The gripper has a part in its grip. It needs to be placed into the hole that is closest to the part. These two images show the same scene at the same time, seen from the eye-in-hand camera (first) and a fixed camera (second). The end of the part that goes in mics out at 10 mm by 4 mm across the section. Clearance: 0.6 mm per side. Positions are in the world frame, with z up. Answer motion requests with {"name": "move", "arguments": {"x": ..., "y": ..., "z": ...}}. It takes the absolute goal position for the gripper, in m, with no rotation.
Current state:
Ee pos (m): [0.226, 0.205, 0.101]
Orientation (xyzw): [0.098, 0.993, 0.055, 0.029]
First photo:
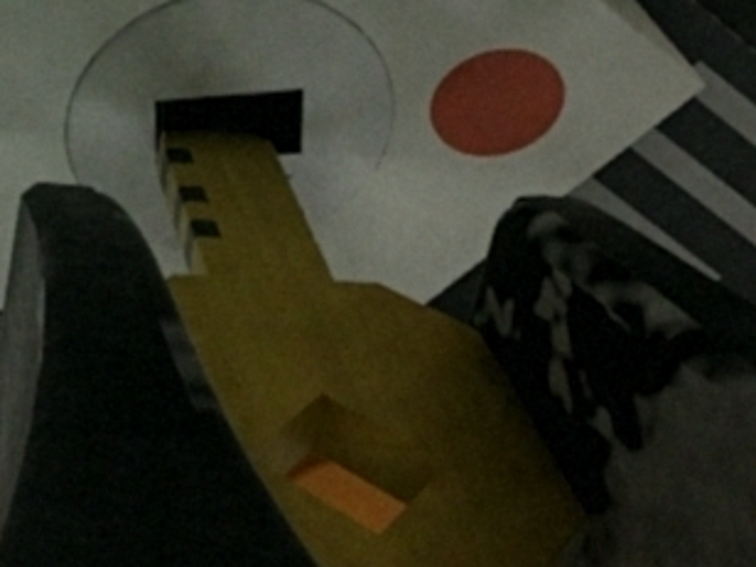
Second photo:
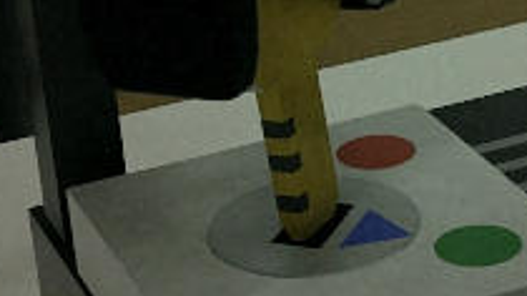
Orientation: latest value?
[0.098, 0.993, 0.055, 0.029]

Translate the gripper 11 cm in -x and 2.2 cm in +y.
{"name": "move", "arguments": {"x": 0.116, "y": 0.227, "z": 0.101}}

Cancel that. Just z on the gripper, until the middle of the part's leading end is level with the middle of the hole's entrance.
{"name": "move", "arguments": {"x": 0.226, "y": 0.205, "z": 0.101}}
